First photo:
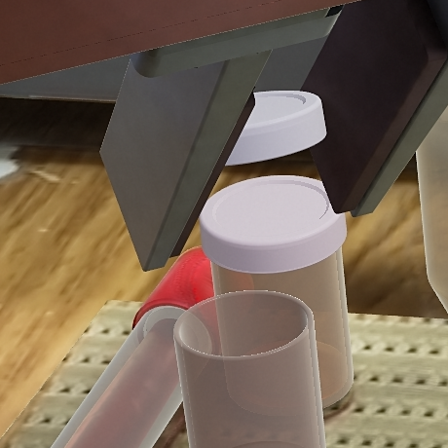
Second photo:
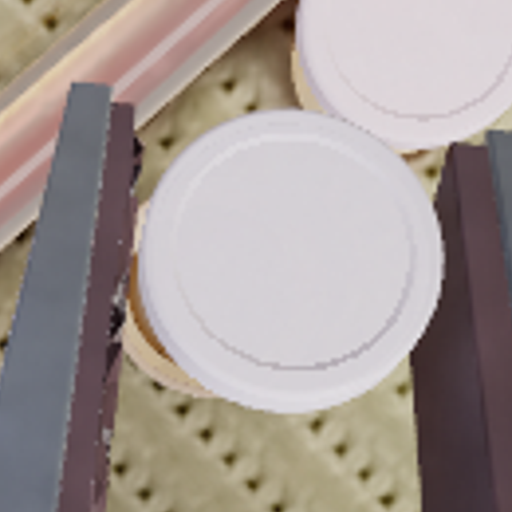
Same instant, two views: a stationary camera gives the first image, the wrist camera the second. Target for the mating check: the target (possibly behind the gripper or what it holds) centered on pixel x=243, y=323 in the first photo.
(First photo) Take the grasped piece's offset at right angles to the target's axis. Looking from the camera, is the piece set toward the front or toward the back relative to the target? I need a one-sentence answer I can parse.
It is set toward the back.
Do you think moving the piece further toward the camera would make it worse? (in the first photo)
No
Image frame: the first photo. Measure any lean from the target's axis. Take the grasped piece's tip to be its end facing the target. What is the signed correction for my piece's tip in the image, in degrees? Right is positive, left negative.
-2°
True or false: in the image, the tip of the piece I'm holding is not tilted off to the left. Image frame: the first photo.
True
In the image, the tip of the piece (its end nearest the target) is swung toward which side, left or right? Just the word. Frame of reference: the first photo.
right
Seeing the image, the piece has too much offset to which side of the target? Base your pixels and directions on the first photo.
The right
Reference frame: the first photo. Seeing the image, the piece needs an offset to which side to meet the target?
The left
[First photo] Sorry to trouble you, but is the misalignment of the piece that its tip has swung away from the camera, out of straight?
No
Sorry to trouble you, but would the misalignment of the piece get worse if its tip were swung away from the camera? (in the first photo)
No
